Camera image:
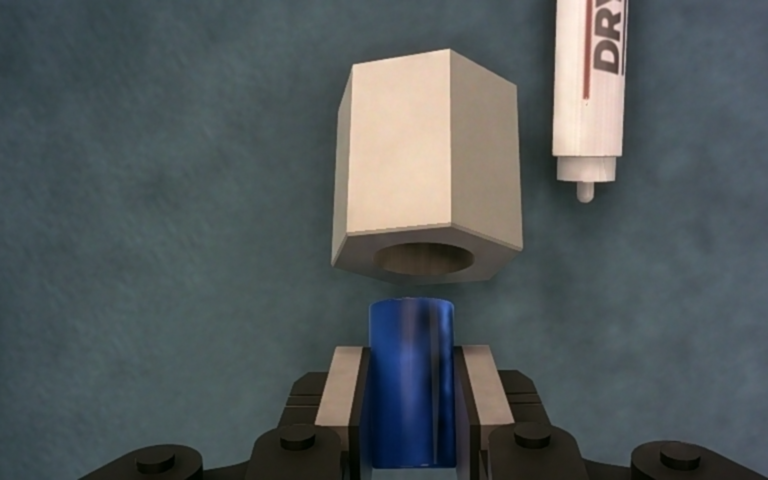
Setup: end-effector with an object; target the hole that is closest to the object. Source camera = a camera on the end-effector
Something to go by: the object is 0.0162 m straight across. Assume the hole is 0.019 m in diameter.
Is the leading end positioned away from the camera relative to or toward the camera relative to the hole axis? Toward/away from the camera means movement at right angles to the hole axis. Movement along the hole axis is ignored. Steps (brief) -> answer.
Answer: Leading end at [411, 305], hole at [423, 259]
Gap along the axis ≈ 6.1 mm
Pushed straight in, it lands at [411, 275]
Its miss has a component of 15.9 px away from the camera
Scale that way ≈ 1.62 px/mm
Offset = 15.9 / 1.62 = 9.8 mm
Answer: Away
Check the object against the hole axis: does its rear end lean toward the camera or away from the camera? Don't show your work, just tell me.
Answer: Away
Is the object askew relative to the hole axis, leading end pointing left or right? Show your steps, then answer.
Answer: Leading end at [411, 305]
30 mm back along its center line: [414, 467]
If it were straight, that would be at [409, 467]
The difference has a component of 4.7 px right
At about 5.52 px/mm, that's 4.7 / 5.52 = 0.9 mm
Its rear end leans asin(0.9 / 30) = 2° that way, so its leading end points left
Answer: Left
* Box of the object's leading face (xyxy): [369, 297, 453, 313]
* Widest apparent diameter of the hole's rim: 103 px
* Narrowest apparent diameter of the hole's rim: 33 px
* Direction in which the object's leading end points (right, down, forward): [-0.01, -0.96, 0.27]
